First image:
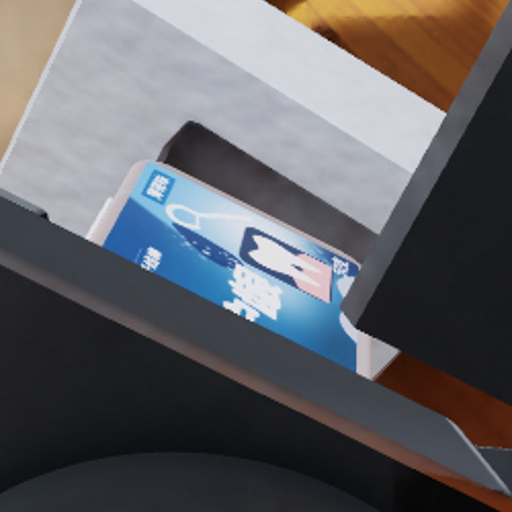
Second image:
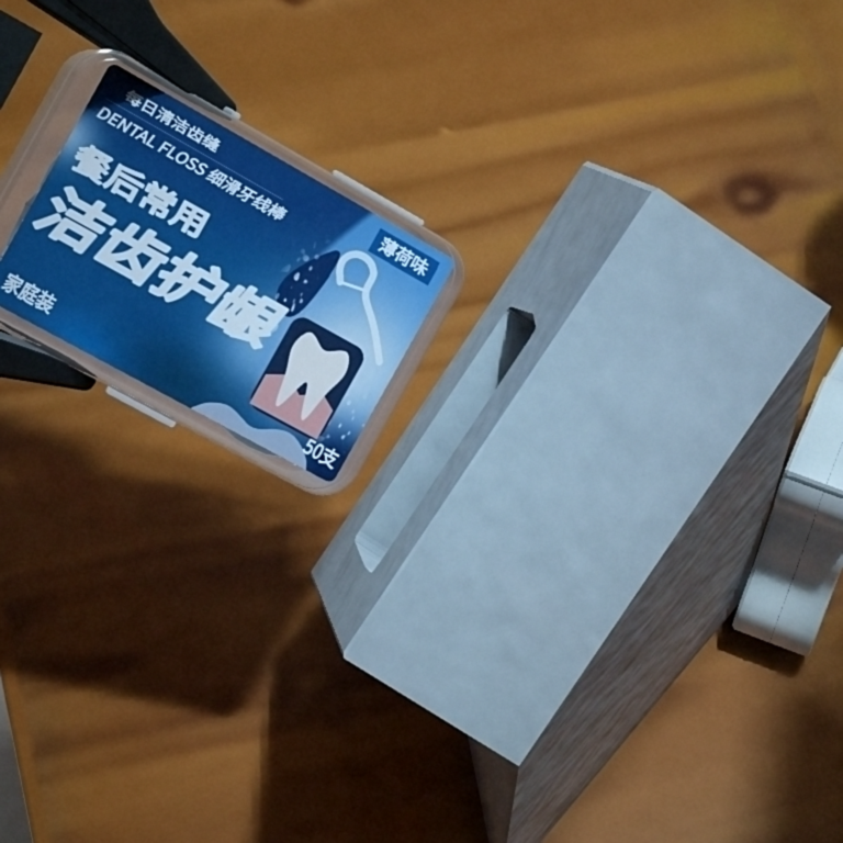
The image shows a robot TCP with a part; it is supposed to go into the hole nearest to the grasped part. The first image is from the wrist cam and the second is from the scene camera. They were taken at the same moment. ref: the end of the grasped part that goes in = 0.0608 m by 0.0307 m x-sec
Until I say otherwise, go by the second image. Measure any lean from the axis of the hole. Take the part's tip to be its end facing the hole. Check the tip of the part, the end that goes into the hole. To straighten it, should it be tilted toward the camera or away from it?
Toward the camera
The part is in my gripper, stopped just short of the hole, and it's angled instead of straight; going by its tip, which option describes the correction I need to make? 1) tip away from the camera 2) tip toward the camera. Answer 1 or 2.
2
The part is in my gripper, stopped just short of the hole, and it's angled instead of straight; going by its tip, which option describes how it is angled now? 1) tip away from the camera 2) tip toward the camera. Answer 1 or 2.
1
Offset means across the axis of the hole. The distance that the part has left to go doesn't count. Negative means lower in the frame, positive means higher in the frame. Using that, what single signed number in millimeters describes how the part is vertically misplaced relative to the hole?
+5.2 mm
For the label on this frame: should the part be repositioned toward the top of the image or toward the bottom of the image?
Bottom
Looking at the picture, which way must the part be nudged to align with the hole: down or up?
Down
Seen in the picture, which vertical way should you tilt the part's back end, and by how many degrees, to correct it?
Up, 4°
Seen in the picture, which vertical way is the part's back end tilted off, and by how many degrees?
Down, 4°
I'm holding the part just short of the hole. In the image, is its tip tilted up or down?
Up
